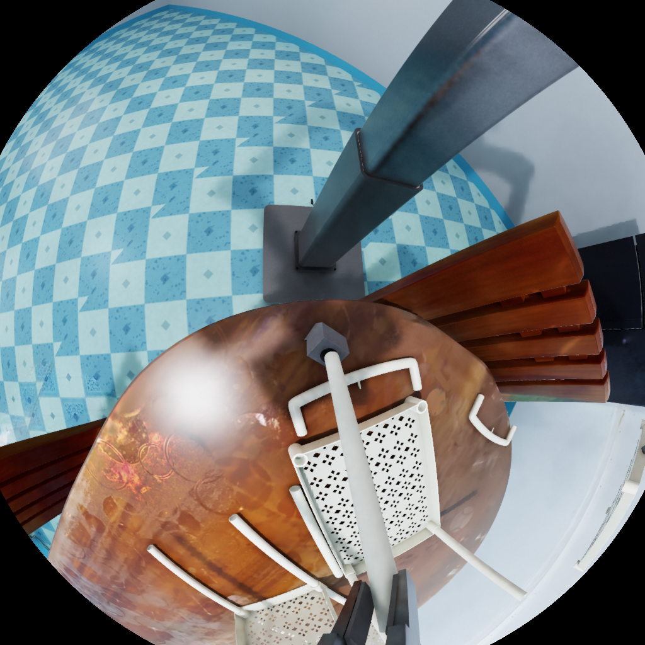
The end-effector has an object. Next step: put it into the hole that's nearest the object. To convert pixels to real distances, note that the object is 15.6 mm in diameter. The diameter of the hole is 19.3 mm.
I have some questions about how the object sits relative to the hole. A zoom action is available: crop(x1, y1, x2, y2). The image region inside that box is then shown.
crop(270, 310, 370, 410)
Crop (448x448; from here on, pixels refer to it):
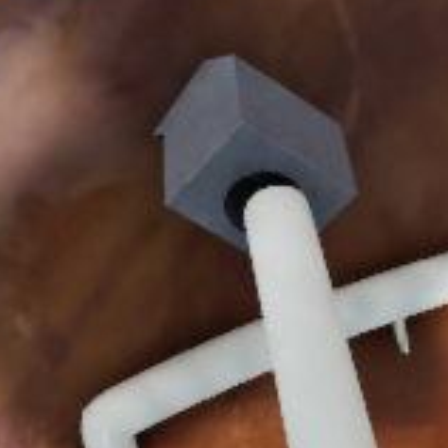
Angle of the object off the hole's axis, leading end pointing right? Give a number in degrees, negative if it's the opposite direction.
-3
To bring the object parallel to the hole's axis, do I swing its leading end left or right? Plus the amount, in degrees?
Right, 3°
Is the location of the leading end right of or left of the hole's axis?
Right
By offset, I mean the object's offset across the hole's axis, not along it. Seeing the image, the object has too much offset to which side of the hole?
The right
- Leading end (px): x=276, y=212
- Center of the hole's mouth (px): x=263, y=203
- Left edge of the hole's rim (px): x=224, y=209
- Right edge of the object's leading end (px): x=308, y=206
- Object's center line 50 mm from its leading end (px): x=309, y=352
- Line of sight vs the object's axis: 36°
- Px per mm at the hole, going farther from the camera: 3.3
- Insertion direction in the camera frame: [-0.06, -0.48, 0.87]
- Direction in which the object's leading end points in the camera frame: [-0.10, -0.46, 0.88]
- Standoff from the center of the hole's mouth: 4.4 mm
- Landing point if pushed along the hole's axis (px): x=274, y=201
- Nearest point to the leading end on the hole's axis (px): x=265, y=214
